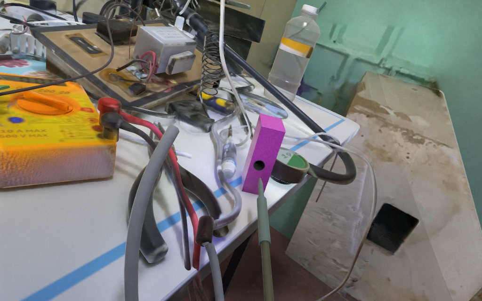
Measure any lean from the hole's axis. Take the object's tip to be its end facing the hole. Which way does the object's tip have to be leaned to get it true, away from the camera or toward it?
Away
